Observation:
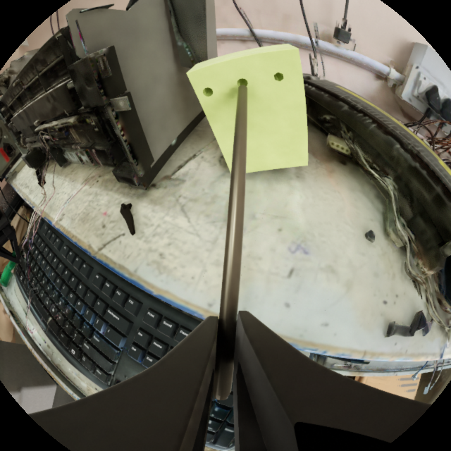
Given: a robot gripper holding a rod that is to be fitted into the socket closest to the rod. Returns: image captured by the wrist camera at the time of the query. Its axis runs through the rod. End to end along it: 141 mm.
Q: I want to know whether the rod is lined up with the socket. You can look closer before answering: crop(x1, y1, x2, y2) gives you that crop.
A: crop(200, 50, 300, 150)
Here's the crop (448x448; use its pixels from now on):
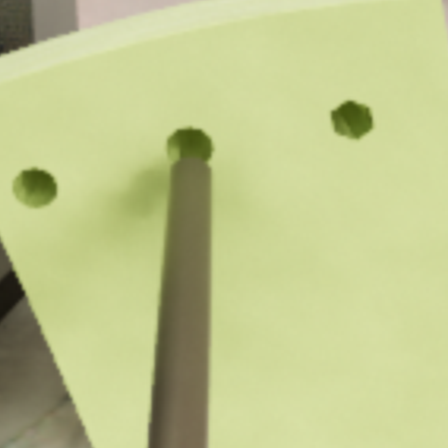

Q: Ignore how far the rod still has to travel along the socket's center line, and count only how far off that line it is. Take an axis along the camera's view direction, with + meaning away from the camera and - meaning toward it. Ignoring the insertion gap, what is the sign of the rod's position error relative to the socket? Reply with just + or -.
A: +

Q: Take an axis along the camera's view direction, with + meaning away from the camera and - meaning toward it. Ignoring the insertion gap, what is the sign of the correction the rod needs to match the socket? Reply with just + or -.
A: -

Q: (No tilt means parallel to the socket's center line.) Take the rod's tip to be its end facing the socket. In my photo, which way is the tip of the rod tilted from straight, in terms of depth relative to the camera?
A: Toward the camera

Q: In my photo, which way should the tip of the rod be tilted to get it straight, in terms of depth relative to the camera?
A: Away from the camera

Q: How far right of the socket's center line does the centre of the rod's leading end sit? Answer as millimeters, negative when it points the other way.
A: 0.2

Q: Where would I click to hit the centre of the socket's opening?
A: (189, 148)

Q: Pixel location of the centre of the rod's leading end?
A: (190, 174)

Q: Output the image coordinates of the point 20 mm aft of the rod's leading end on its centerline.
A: (186, 260)

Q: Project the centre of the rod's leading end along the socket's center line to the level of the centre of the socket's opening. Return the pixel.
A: (190, 162)

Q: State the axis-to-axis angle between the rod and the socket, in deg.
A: 12
